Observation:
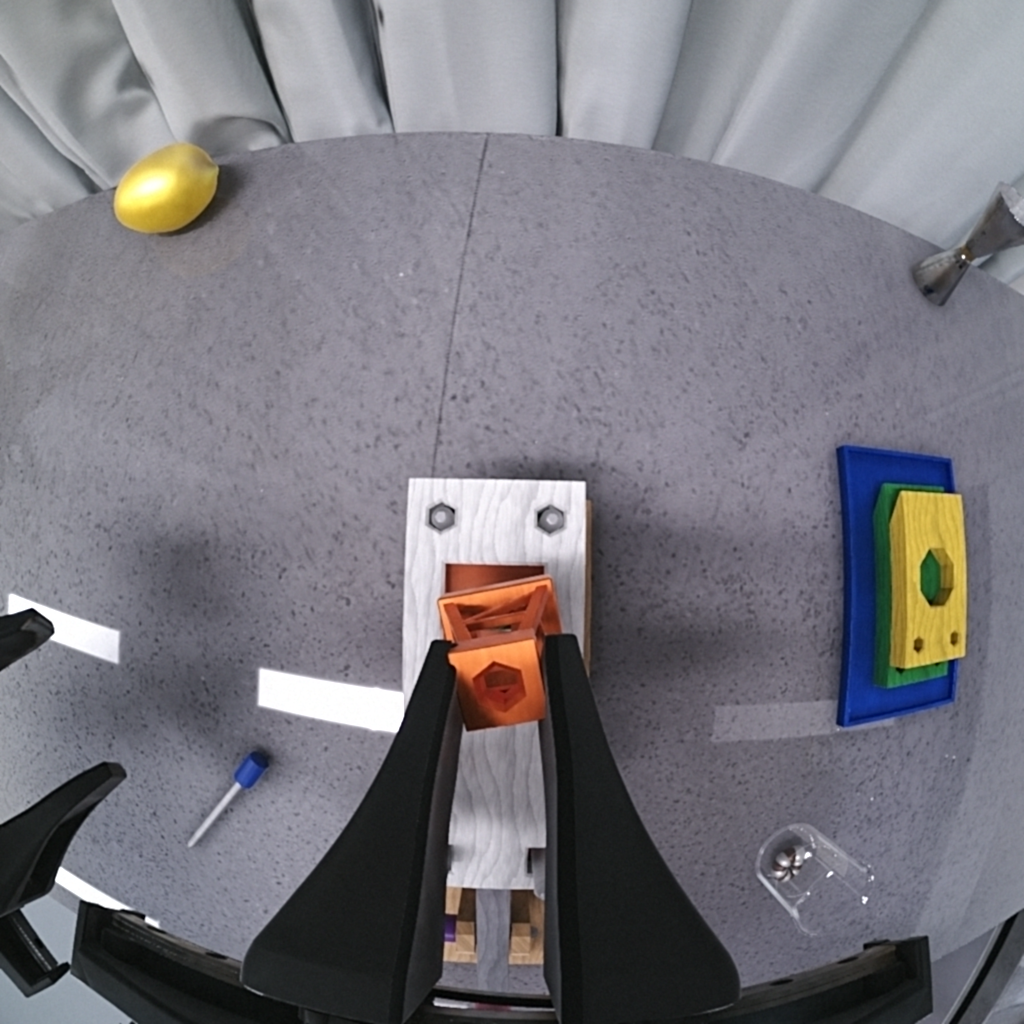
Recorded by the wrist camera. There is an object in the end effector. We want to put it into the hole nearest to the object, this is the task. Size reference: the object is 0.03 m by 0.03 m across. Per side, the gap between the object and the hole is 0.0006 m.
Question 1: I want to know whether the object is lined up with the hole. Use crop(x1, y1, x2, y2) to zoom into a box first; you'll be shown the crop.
crop(350, 460, 630, 740)
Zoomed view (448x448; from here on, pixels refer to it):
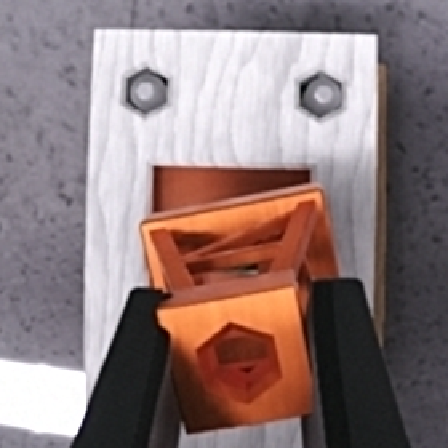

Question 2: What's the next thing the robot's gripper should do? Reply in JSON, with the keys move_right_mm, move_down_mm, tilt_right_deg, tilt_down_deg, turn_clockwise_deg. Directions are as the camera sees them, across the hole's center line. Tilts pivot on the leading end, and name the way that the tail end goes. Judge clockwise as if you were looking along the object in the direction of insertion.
{"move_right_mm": -4.0, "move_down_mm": -5.2, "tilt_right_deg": 1, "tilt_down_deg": -8, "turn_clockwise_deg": 12}

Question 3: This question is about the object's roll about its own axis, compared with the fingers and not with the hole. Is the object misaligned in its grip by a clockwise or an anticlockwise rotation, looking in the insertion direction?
Anticlockwise

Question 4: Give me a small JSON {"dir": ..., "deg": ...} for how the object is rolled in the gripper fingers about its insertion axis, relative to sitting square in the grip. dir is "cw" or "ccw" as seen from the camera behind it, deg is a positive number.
{"dir": "ccw", "deg": 12}
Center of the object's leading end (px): (249, 283)
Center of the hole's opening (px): (229, 247)
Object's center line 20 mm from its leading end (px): (245, 316)
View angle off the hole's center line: 4 deg
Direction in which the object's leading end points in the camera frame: [0.02, 0.01, 1.00]

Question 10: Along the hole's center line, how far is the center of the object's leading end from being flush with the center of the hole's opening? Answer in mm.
Can't tell exactly when looking along the axis: probably 14 to 30 mm. A look from the side would settle it.
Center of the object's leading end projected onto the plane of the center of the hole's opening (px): (250, 274)
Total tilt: 8 deg
